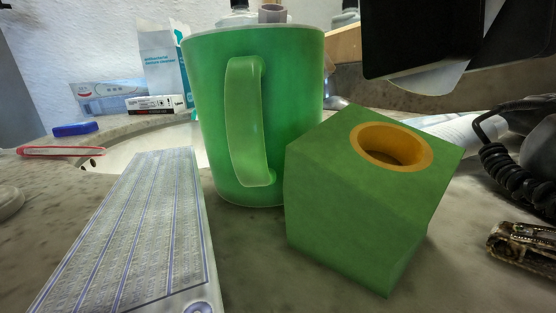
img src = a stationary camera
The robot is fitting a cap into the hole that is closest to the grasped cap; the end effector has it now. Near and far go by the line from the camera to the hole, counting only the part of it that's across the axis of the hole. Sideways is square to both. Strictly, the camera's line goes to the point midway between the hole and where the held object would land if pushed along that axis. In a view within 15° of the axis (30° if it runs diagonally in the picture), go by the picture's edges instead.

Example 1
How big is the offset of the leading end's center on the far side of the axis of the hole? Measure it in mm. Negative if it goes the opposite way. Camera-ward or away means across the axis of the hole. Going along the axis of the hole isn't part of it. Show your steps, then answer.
Leading end at (415, 78), hole at (389, 143)
Gap along the axis ≈ 22.6 mm
Pushed straight in, it lands at (384, 147)
Its miss has a component of 5.8 px to the near side
Scale that way ≈ 1.76 px/mm
Offset = 5.8 / 1.76 = 3.3 mm
Final answer: -3.3

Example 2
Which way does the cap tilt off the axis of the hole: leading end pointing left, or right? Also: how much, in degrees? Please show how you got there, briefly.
Leading end at (415, 78)
10 mm back along its center line: (438, 36)
If it were straight, that would be at (434, 35)
The difference has a component of 3.7 px right
At about 5.04 px/mm, that's 3.7 / 5.04 = 0.7 mm
Its tail end leans asin(0.7 / 10) = 4° that way, so its leading end points left
Final answer: left, 4°

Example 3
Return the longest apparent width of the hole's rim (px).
70 px

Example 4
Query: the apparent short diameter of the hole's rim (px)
36 px

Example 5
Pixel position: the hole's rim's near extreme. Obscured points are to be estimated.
(381, 161)

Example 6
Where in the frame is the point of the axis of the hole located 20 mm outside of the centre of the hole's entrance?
(416, 85)

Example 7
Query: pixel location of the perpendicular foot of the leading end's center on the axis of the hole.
(421, 75)
